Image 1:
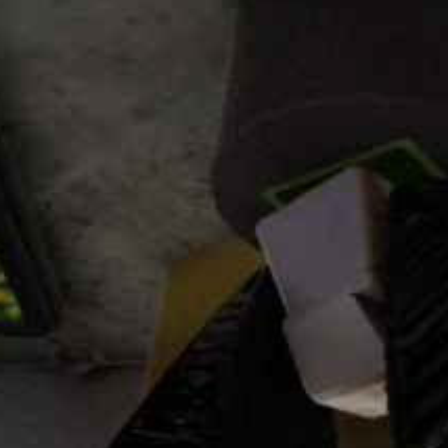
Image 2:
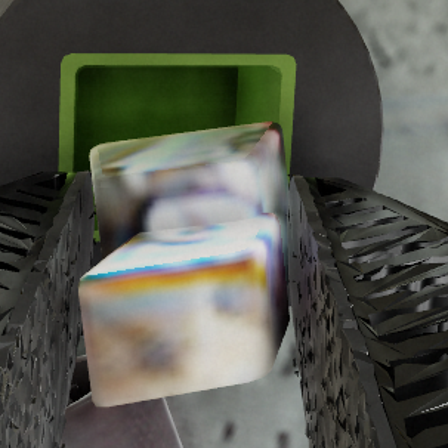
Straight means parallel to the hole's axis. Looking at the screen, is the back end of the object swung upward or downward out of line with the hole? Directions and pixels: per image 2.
upward
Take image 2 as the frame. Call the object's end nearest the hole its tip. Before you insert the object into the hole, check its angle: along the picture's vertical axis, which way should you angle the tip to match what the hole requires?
Up
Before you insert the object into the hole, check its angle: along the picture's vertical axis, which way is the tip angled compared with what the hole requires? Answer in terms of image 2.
Down
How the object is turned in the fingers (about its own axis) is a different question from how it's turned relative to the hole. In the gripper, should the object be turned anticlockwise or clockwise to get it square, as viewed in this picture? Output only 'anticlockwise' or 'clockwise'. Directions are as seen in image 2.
clockwise
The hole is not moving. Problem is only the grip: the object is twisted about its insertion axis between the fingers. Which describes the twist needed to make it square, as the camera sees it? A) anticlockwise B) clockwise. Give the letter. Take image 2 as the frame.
B
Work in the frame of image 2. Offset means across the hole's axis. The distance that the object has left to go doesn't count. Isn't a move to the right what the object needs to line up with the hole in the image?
No
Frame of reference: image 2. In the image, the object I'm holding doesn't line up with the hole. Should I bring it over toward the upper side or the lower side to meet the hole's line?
upper
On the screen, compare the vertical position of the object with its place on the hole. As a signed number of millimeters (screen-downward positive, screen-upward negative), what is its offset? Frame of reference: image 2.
+5.8 mm
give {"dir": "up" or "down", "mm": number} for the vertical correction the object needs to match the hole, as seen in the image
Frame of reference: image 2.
{"dir": "up", "mm": 5.8}
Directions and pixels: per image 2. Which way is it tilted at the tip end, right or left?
right
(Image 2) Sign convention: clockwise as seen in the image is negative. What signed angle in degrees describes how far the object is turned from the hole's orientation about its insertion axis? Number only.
8
